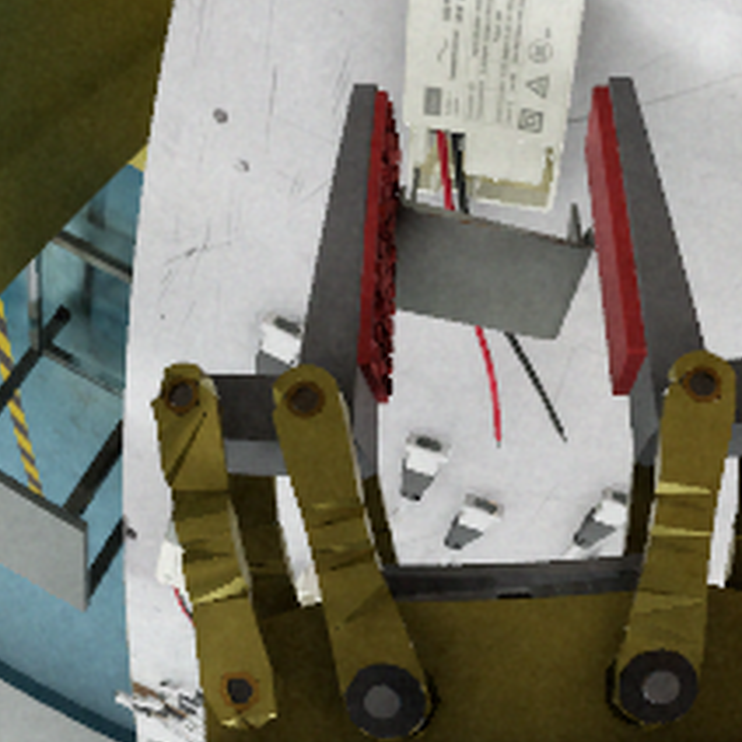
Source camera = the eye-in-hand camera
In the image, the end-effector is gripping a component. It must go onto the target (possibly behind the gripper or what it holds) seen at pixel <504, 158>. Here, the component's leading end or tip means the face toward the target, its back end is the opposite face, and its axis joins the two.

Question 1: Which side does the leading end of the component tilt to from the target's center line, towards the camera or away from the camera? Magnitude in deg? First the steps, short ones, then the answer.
Leading end at [484, 227]
10 mm back along its center line: [484, 254]
If it were straight, that would be at [476, 255]
The difference has a component of 2.8 px towards the camera
At about 3.81 px/mm, that's 2.8 / 3.81 = 0.7 mm
Its back end leans asin(0.7 / 10) = 4° that way, so its leading end points away from the camera
Answer: away, 4°
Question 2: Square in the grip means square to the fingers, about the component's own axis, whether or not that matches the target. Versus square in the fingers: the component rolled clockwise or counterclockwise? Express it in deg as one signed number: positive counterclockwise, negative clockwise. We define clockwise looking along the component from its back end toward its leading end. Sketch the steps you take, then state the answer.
Across its leading end, its midline runs from [404, 209] to [562, 245]
Square in the fingers, that would run from [402, 229] to [566, 225]
So it's rolled about 17° clockwise
Answer: -17
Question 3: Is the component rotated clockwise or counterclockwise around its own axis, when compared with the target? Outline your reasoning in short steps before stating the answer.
Across its leading end, its midline runs from [404, 209] to [562, 245]
Matched to the target, that would run from [402, 223] to [565, 232]
So it's rolled about 11° clockwise
Answer: clockwise
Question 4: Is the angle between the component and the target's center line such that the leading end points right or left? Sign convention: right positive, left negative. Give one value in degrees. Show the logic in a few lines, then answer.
Leading end at [484, 227]
10 mm back along its center line: [484, 254]
If it were straight, that would be at [476, 255]
The difference has a component of 7.7 px right
At about 4.86 px/mm, that's 7.7 / 4.86 = 1.6 mm
Its back end leans asin(1.6 / 10) = 9° that way, so its leading end points left
Answer: -9
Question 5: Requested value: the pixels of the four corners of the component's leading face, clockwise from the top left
[415, 166], [577, 204], [547, 283], [394, 249]
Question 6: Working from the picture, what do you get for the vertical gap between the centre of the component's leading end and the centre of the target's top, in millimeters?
30.8 mm
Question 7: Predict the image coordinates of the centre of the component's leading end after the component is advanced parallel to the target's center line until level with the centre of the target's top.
[505, 158]
